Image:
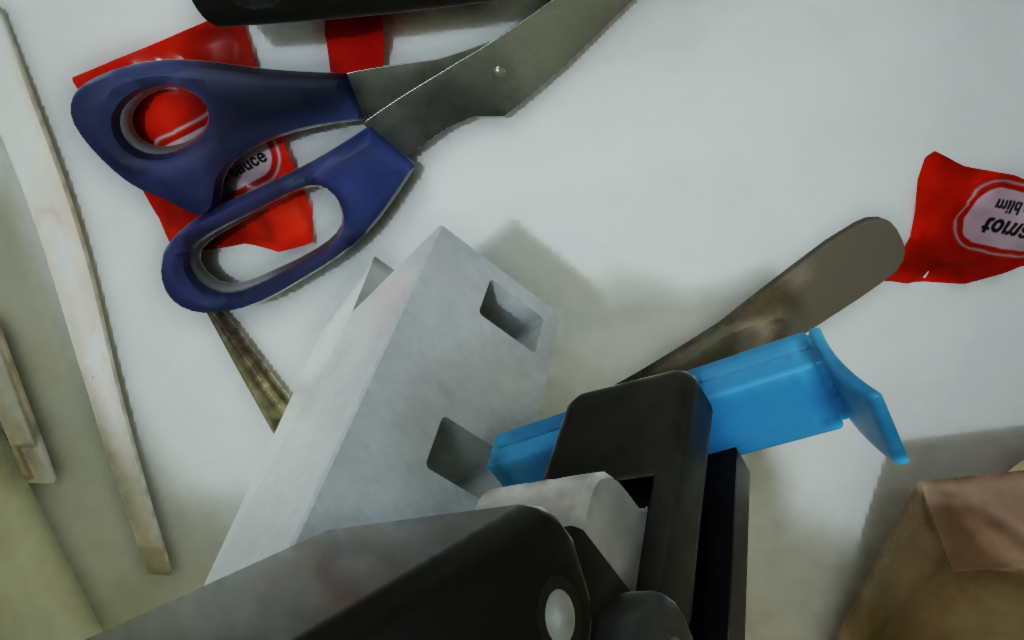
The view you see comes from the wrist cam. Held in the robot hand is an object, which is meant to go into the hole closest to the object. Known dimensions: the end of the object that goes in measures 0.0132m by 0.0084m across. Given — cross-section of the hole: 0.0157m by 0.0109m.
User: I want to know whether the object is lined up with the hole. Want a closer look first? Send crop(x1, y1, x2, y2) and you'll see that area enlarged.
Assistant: crop(330, 210, 760, 640)
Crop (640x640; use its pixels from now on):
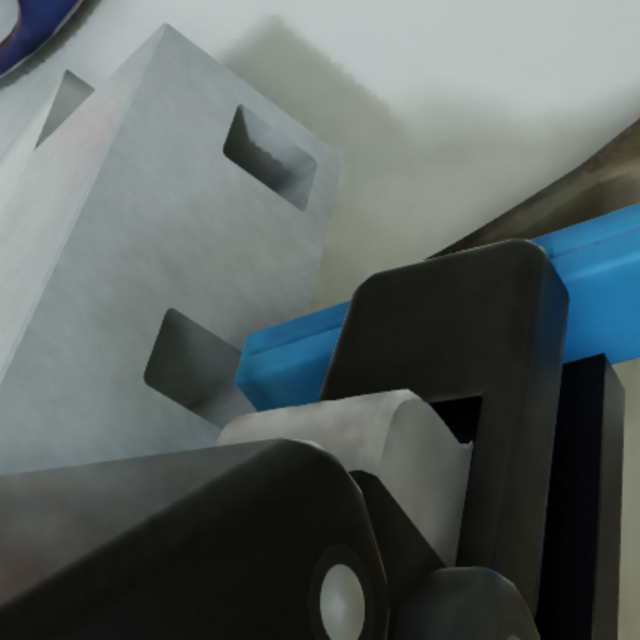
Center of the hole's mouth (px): (207, 374)
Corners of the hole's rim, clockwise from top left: (168, 304), (266, 367), (247, 444), (141, 381)
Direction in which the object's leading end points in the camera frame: [-0.83, 0.34, 0.44]
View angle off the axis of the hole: 40.0 degrees
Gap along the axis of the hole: 2.9 mm
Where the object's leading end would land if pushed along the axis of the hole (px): (253, 399)
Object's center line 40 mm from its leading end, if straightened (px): (528, 268)

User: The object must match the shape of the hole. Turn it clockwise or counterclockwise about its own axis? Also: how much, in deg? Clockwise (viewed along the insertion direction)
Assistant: Counterclockwise, 6.5 degrees

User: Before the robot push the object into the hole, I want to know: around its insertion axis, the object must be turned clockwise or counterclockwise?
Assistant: Counterclockwise

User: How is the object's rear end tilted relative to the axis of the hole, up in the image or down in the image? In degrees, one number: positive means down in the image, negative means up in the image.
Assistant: 8.4

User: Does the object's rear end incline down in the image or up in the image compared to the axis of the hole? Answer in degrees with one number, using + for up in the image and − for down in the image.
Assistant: -8.4

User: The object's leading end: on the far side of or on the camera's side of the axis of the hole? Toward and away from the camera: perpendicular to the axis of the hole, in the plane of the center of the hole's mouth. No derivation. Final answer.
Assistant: Far side

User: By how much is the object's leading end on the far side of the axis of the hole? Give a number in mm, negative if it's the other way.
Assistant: 4.8

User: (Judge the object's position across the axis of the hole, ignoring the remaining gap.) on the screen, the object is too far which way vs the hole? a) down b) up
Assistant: a

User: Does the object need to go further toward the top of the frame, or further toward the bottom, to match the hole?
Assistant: Further toward the top

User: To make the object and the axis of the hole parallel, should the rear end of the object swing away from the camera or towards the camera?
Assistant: Towards

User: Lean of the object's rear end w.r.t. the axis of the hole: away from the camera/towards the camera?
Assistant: Away
